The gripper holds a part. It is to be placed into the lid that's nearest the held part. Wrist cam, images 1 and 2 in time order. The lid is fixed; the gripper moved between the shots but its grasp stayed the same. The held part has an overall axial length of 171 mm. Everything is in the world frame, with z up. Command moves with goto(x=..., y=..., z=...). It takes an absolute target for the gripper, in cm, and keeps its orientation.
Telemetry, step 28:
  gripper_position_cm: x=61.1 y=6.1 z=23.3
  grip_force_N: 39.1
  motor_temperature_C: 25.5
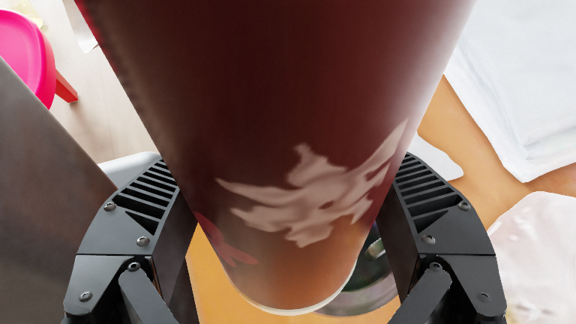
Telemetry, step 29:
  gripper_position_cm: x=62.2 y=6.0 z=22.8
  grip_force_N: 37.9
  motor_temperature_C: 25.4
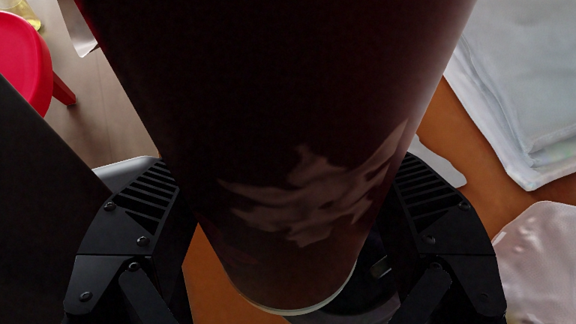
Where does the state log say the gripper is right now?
x=62.2 y=6.0 z=22.8
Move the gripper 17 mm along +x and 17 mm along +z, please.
goto(x=63.9, y=6.0, z=24.5)
